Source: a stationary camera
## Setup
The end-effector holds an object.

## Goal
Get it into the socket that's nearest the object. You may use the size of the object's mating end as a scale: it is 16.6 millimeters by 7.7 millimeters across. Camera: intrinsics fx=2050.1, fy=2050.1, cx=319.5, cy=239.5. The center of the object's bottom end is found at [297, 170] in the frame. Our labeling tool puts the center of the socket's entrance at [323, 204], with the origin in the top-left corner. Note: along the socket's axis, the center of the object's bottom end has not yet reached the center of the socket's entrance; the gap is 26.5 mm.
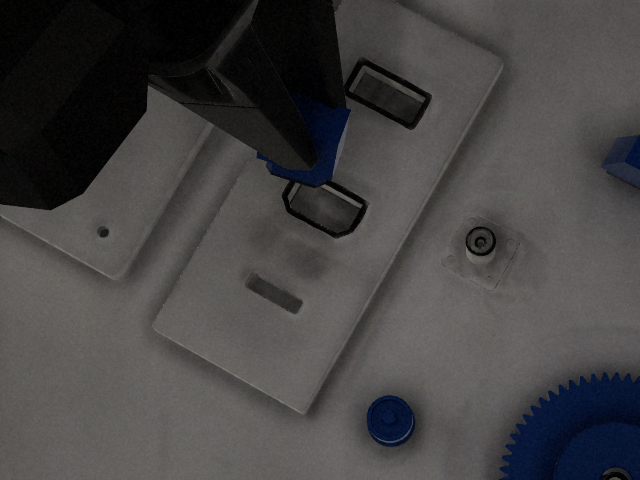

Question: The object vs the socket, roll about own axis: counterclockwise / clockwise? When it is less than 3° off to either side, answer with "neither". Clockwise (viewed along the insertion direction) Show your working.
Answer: Across its lower end, its midline runs from [268, 161] to [326, 179]
Matched to the socket, that would run from [270, 156] to [323, 184]
So it's rolled about 13° counterclockwise
=> Counterclockwise

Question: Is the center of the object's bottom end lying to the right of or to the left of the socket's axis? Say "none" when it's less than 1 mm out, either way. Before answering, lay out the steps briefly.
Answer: Lower end at [297, 170], socket at [323, 204]
Gap along the axis ≈ 26.5 mm
Pushed straight in, it lands at [304, 190]
Its miss has a component of 18.2 px left
Scale that way ≈ 3.51 px/mm
Offset = 18.2 / 3.51 = 5.2 mm
=> Left

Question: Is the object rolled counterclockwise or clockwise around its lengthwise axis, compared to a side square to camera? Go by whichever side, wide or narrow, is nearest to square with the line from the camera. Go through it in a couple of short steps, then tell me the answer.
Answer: Across its lower end, its midline runs from [268, 161] to [326, 179]
Square to the camera, that would run from [266, 165] to [327, 175]
So it's rolled about 9° clockwise
=> Clockwise

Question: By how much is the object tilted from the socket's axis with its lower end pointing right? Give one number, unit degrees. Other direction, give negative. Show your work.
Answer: Lower end at [297, 170]
20 mm back along its center line: [304, 129]
If it were straight, that would be at [290, 153]
The difference has a component of 12.8 px right
At about 3.8 px/mm, that's 12.8 / 3.8 = 3.4 mm
Its upper end leans asin(3.4 / 20) = 10° that way, so its lower end points left
=> -10

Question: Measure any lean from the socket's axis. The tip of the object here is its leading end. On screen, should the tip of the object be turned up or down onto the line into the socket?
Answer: up

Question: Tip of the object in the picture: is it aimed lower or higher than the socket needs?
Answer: lower

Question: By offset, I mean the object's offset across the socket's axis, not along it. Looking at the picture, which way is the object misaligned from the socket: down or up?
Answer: Up

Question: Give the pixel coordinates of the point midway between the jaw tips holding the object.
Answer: [315, 142]

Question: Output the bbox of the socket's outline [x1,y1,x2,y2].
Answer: [288, 172, 361, 232]

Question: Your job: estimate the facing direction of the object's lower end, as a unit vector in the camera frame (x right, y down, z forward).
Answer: [-0.10, 0.51, 0.86]

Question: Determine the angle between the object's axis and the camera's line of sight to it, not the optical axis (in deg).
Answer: 33°

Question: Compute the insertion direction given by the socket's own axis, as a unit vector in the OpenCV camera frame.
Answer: [0.07, 0.19, 0.98]

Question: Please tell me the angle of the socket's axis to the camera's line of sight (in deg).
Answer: 13°
